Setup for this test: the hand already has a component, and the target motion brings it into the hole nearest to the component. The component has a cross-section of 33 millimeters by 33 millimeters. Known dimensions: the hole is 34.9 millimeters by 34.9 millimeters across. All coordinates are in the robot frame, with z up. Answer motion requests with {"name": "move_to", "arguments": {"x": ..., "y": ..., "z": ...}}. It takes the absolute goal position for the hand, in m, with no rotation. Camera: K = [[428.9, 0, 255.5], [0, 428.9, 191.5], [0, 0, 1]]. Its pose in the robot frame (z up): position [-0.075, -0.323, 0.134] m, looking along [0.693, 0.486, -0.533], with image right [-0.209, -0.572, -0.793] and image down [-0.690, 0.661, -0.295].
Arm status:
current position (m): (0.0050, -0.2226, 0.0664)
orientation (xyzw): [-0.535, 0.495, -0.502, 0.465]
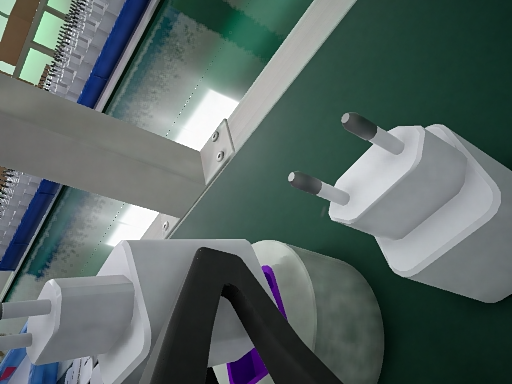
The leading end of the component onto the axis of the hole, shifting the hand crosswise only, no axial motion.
{"name": "move_to", "arguments": {"x": 0.0069, "y": -0.2046, "z": 0.0664}}
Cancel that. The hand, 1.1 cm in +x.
{"name": "move_to", "arguments": {"x": 0.0160, "y": -0.2226, "z": 0.0664}}
